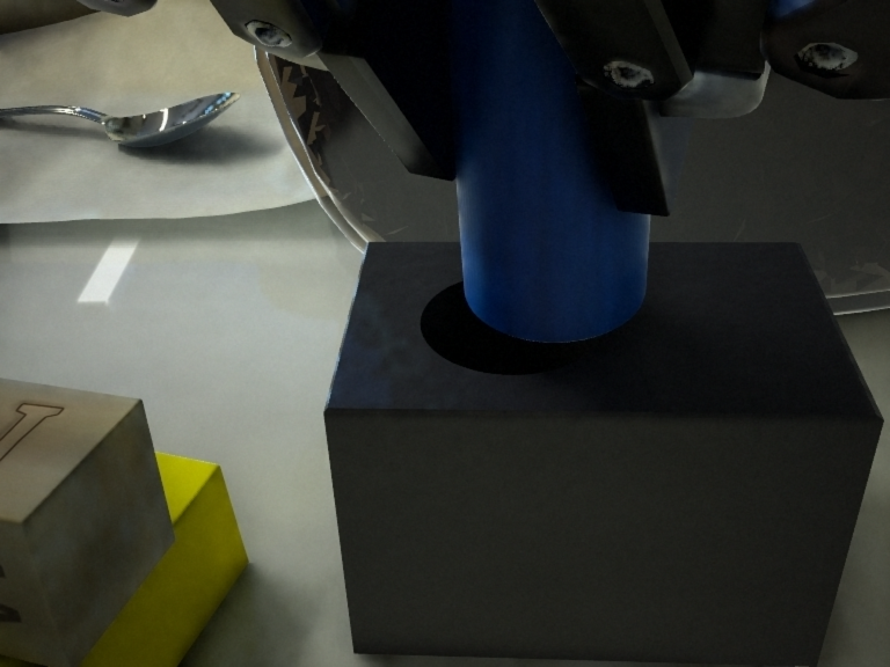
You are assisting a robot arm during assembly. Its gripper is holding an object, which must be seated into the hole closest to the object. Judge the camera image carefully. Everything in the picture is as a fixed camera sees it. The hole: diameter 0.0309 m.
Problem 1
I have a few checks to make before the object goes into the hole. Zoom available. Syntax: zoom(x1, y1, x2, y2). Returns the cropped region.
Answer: zoom(290, 0, 820, 530)
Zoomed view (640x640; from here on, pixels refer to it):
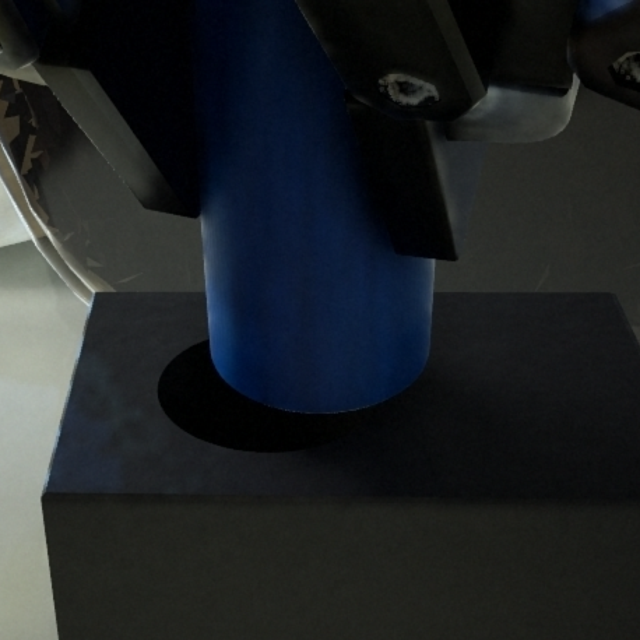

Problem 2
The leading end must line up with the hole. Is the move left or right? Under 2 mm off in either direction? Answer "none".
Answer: Left

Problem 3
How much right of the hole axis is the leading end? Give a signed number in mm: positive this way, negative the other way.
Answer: 6.9

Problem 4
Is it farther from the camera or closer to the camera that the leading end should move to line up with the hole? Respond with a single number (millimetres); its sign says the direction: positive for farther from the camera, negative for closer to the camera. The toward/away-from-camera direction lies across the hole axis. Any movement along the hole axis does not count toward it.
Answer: 2.1

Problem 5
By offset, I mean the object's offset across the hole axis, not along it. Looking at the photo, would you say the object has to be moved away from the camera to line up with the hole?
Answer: Yes

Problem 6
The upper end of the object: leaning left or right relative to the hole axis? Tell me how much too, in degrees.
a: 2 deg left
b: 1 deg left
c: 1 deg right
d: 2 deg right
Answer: a

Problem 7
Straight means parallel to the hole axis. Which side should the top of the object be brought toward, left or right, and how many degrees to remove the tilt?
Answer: Right, 2°

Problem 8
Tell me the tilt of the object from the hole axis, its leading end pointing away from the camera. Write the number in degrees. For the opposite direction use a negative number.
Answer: 4

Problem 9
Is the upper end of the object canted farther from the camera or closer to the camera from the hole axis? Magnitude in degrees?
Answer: Closer, 4 deg

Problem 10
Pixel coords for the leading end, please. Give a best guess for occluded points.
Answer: (318, 347)

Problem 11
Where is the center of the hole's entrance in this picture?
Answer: (267, 386)

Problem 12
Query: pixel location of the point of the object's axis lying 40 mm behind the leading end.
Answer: (318, 61)

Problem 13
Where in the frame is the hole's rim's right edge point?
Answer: (379, 388)

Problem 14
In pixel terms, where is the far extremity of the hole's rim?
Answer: (270, 329)

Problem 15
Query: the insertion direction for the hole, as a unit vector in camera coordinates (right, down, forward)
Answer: [0.03, 0.83, 0.56]

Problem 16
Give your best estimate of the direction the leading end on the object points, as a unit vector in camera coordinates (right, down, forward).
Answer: [0.07, 0.78, 0.62]

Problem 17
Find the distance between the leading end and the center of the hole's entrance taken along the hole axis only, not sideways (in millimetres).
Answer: 7.8 mm

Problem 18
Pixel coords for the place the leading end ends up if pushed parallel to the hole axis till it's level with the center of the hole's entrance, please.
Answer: (317, 395)
